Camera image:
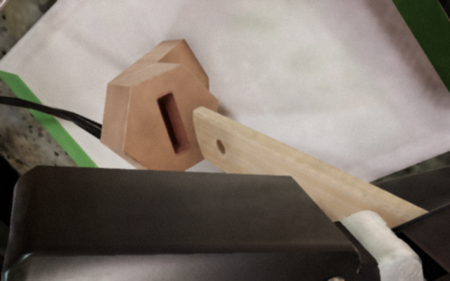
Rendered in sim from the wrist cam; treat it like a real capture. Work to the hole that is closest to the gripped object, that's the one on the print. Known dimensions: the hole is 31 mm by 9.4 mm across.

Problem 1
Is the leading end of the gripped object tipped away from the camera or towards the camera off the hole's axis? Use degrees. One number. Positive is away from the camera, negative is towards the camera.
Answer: 1

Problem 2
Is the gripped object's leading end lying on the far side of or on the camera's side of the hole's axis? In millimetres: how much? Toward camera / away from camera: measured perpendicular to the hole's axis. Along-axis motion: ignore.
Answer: 6.7 mm to the far side

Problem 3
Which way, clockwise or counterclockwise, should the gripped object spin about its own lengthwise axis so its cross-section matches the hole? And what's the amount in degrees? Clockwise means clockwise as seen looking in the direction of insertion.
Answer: 1° counterclockwise

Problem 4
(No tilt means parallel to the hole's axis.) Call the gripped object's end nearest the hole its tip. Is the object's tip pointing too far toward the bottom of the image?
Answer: No
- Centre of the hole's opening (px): (173, 123)
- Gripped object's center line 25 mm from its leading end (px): (228, 146)
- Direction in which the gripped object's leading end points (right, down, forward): [-0.55, -0.28, 0.78]
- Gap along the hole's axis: 14.0 mm
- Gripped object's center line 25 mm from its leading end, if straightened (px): (231, 139)
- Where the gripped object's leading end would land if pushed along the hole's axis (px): (184, 127)
